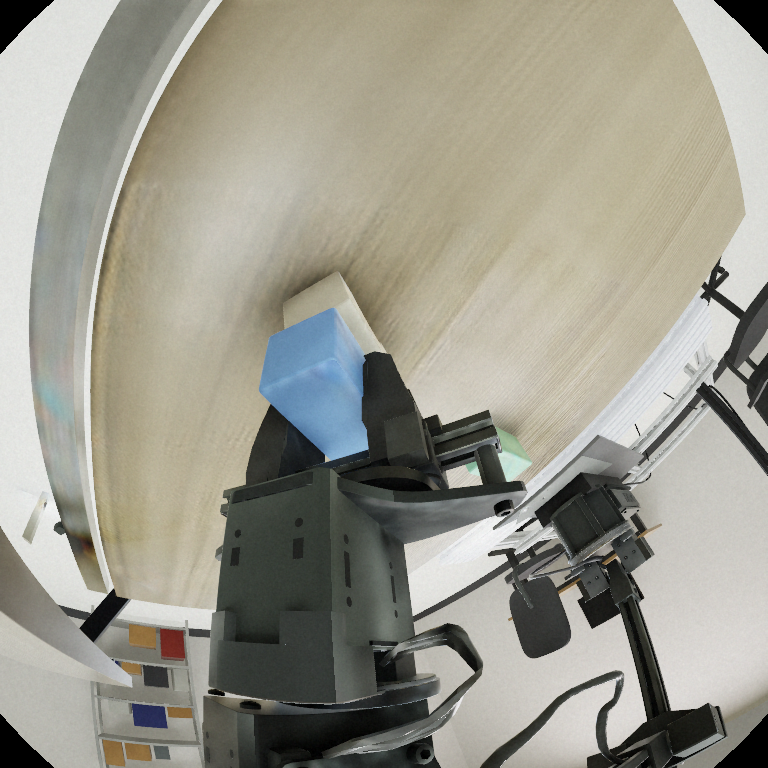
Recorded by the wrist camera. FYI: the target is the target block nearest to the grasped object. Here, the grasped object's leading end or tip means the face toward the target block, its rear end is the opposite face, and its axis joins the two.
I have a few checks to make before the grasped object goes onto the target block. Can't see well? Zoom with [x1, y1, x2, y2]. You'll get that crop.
[170, 200, 470, 500]
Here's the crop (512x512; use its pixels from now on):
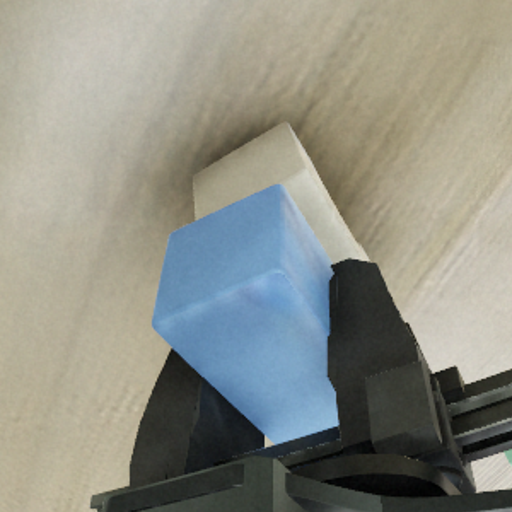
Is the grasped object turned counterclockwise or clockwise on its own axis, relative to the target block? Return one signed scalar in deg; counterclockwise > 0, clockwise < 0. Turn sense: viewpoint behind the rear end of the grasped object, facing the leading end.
0
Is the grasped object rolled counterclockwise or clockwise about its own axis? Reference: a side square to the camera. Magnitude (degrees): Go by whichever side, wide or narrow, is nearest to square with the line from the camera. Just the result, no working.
counterclockwise, 27°
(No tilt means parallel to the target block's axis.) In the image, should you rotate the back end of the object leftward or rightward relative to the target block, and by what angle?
Rightward, 10°
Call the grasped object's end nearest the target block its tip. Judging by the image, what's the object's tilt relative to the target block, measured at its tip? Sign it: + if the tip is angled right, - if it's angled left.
10°
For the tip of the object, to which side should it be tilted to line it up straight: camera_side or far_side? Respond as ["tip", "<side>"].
["tip", "far_side"]
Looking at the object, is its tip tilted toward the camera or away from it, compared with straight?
toward
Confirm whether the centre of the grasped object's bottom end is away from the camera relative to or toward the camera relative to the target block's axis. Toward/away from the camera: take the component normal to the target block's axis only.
toward
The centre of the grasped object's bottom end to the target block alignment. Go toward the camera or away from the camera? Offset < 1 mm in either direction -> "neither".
away
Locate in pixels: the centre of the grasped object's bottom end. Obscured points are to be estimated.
[288, 296]
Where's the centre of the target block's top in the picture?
[313, 290]
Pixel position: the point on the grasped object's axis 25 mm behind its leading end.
[290, 378]
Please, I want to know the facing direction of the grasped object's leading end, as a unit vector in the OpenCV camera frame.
[-0.11, -0.72, 0.69]
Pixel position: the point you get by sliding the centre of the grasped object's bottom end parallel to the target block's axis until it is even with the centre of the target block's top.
[285, 285]
